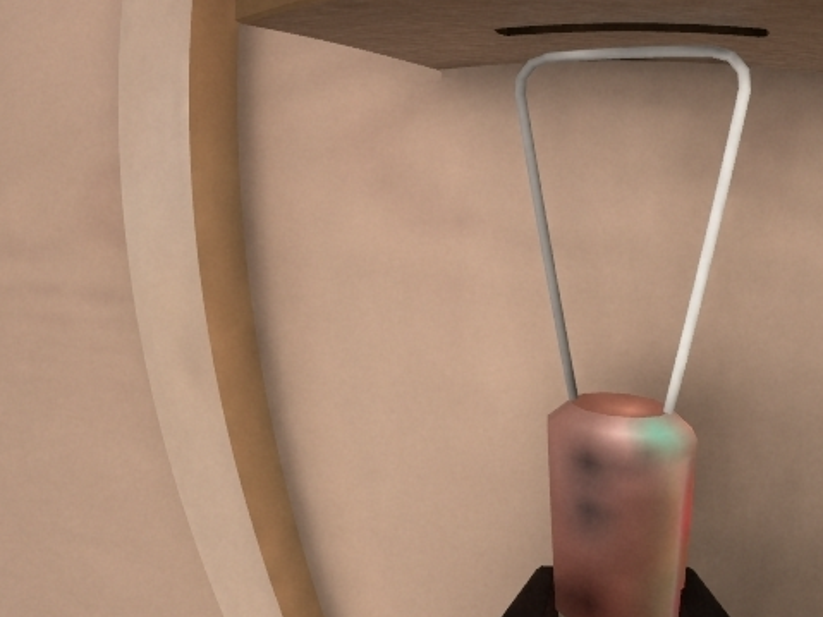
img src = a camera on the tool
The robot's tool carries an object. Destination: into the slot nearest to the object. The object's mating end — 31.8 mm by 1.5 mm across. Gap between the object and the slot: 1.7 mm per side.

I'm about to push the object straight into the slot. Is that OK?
Not yet. Turn the object 8 deg clockwise, as seen from its rear end. Then guide it straight in.
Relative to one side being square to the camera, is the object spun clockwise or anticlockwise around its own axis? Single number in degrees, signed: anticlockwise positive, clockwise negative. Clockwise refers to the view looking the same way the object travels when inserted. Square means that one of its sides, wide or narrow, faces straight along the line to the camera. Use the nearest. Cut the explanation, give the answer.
18
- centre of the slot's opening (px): (628, 27)
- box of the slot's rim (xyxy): [489, 29, 771, 37]
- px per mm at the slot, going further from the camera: 1.7
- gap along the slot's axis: 2.5 mm
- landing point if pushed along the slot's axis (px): (627, 29)
